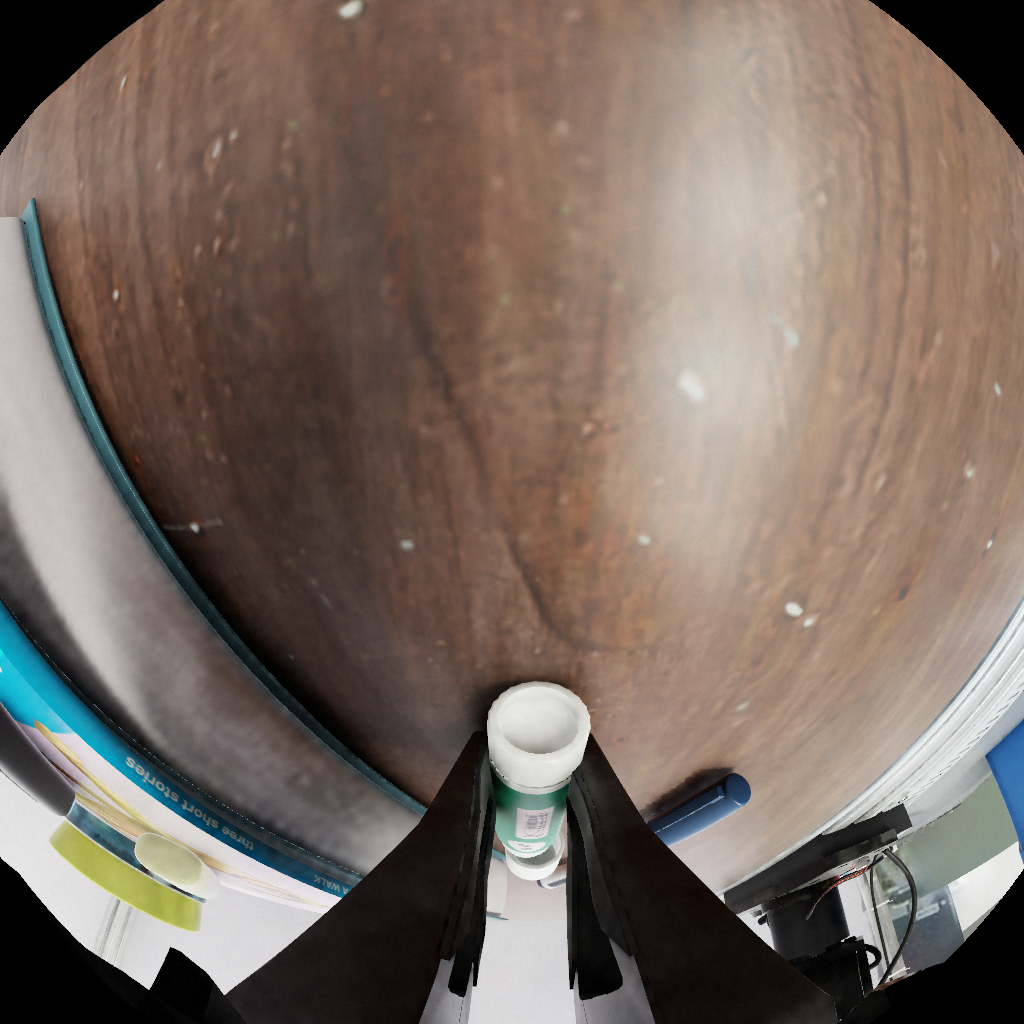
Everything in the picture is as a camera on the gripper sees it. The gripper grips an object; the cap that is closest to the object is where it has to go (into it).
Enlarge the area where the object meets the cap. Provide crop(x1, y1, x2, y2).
crop(460, 770, 610, 920)
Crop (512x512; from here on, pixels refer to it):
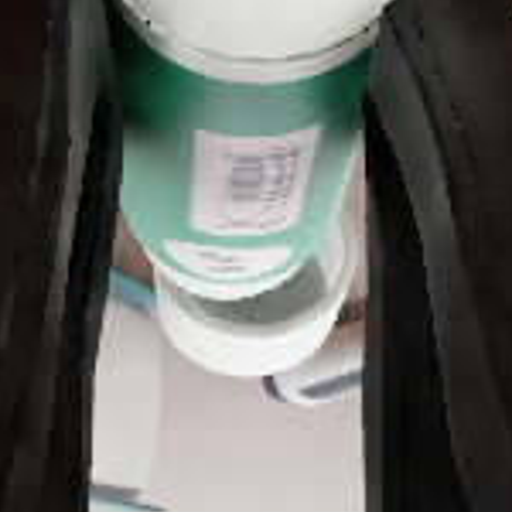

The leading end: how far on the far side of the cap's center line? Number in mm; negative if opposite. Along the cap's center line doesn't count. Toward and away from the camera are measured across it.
0

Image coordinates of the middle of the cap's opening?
(255, 247)

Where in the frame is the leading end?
(226, 230)

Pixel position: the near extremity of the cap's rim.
(246, 325)

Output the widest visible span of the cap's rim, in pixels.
177 px

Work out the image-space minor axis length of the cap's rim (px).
150 px

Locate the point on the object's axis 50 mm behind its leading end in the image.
(250, 21)

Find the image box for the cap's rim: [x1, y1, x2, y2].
[168, 173, 342, 323]

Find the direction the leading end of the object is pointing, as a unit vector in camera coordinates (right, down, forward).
[-0.01, 0.87, 0.49]

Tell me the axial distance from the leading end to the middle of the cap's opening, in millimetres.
4 mm

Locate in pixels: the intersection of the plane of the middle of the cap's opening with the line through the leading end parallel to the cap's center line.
(224, 243)

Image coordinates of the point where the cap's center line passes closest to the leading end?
(257, 235)
